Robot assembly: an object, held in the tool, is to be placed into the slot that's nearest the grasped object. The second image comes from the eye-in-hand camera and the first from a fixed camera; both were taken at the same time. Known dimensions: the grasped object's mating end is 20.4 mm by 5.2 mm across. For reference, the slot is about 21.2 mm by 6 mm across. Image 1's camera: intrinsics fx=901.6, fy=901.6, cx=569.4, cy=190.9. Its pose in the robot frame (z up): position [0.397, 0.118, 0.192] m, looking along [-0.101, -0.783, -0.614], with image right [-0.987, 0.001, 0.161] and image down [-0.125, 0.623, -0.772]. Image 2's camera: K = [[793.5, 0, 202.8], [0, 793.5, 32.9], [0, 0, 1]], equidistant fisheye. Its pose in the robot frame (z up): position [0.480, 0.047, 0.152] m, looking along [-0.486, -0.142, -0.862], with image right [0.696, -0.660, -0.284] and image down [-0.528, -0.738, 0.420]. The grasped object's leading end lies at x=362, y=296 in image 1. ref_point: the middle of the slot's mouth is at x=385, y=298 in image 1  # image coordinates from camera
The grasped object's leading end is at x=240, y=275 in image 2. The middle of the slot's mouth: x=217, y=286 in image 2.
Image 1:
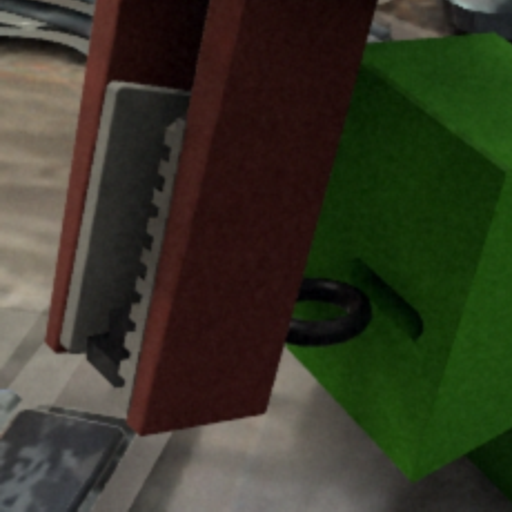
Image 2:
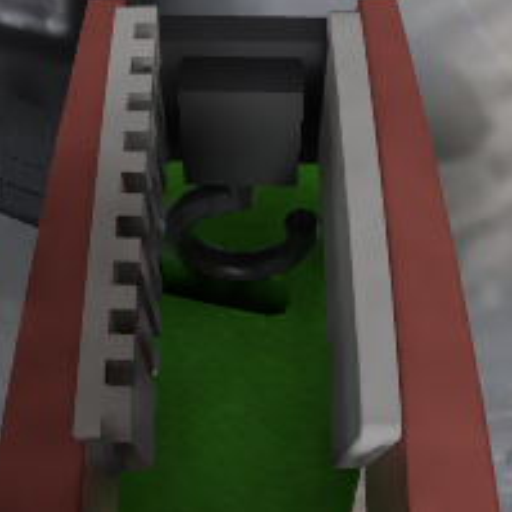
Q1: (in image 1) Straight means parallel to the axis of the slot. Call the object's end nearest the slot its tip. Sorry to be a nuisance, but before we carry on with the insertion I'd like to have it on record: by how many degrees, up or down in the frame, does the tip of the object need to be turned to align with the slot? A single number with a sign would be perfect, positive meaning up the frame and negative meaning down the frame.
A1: +2°

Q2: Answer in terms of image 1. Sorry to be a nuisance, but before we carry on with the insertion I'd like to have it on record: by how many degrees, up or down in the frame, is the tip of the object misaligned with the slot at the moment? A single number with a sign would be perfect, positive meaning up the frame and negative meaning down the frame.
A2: -2°

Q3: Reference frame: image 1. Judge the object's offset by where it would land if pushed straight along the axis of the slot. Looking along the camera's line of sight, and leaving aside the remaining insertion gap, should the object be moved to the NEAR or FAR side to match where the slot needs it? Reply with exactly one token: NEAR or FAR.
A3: NEAR

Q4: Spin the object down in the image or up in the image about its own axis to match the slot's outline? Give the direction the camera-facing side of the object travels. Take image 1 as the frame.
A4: down

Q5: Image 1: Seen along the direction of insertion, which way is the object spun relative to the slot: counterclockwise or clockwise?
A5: It's spun counterclockwise.

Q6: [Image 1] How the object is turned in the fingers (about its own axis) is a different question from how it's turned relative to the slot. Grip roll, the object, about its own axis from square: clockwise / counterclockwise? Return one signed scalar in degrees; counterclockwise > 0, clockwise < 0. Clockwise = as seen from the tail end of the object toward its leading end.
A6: -2
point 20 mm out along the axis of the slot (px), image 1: x=287, y=332
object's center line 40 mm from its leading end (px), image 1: x=135, y=361
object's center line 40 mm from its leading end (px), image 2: x=242, y=59
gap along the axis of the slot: 2.6 mm
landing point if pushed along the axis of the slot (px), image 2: x=240, y=286
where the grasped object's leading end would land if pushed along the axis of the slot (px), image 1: x=373, y=292

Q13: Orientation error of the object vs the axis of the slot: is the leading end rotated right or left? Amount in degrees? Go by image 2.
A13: left, 1°

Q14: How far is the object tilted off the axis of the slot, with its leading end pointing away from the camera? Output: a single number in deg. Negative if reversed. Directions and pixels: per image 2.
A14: +2

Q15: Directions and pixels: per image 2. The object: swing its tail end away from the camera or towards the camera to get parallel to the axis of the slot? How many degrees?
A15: away, 2°
